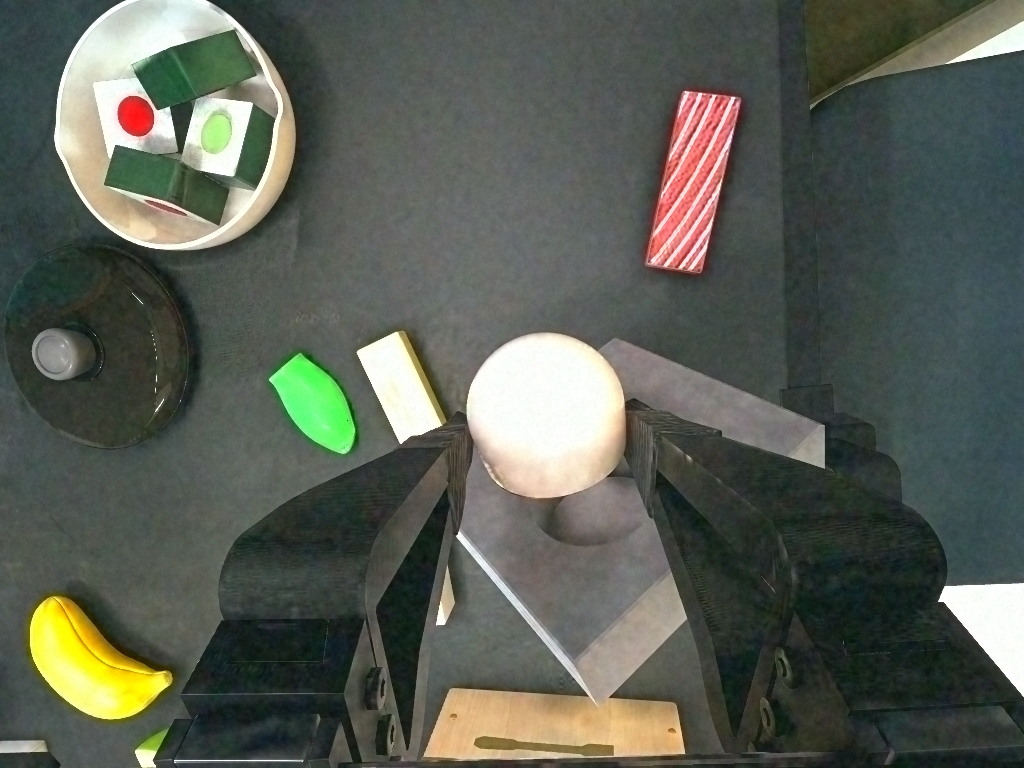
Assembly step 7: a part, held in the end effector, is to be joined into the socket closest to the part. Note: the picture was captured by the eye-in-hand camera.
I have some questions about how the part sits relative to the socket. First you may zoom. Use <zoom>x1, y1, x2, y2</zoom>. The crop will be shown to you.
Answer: <zoom>320, 220, 820, 720</zoom>
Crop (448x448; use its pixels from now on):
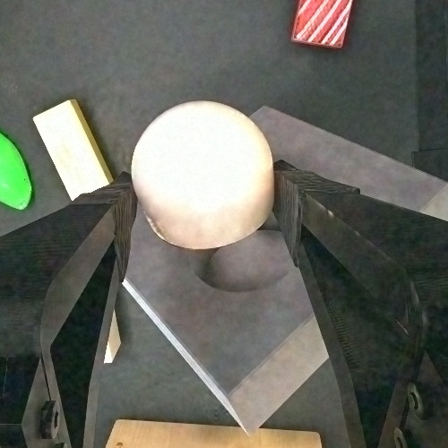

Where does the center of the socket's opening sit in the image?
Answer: (245, 239)

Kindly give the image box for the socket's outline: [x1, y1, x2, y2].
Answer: [187, 196, 306, 292]

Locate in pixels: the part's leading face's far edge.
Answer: (196, 169)

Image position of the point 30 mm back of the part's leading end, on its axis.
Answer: (189, 117)

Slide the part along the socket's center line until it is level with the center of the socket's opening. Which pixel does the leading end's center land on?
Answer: (236, 266)

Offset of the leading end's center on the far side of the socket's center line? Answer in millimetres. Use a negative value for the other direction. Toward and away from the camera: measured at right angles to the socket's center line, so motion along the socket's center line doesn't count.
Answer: -9

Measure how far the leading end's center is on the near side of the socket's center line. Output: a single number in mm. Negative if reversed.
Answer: 9

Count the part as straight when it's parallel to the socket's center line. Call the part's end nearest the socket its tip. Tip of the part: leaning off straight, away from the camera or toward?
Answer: Toward

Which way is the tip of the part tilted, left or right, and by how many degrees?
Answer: Left, 7 degrees

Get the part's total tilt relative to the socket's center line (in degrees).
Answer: 8 deg
